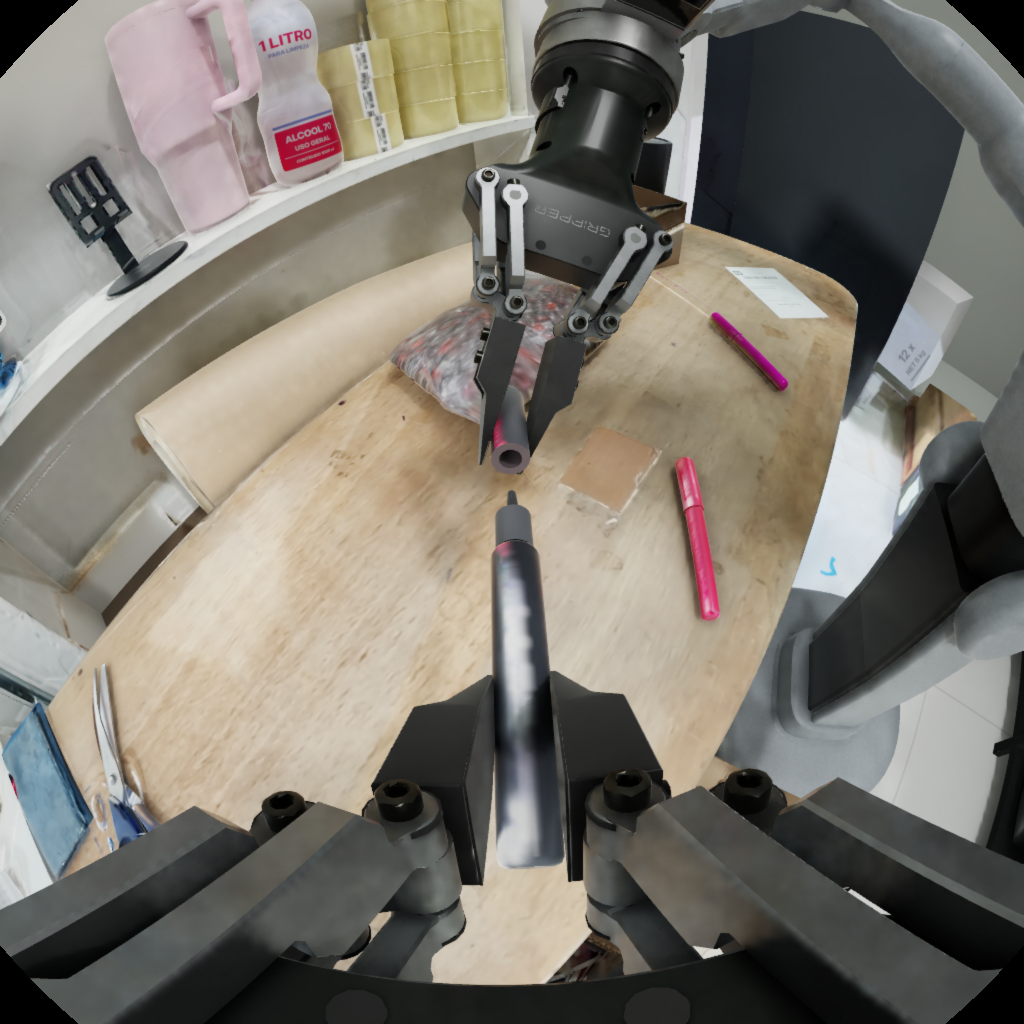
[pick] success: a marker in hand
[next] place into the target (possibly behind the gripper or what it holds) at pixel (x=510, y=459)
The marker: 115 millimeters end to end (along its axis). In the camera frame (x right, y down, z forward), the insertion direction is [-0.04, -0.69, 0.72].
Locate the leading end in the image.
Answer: [511, 492]
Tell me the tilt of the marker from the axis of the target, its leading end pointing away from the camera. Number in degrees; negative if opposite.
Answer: 1
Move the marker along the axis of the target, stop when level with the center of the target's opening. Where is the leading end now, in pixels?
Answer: [509, 449]
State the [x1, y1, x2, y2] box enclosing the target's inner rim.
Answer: [499, 449, 522, 468]
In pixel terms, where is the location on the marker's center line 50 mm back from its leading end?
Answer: [518, 615]
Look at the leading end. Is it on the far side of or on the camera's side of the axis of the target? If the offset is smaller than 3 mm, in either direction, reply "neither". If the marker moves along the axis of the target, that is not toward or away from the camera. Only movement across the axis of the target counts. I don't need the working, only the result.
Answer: camera's side
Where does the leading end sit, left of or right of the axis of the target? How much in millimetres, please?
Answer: left, 0.3 mm
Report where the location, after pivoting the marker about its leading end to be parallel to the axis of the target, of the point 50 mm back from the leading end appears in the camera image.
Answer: [518, 616]
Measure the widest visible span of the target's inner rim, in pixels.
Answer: 23 px
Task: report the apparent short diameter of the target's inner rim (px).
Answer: 18 px
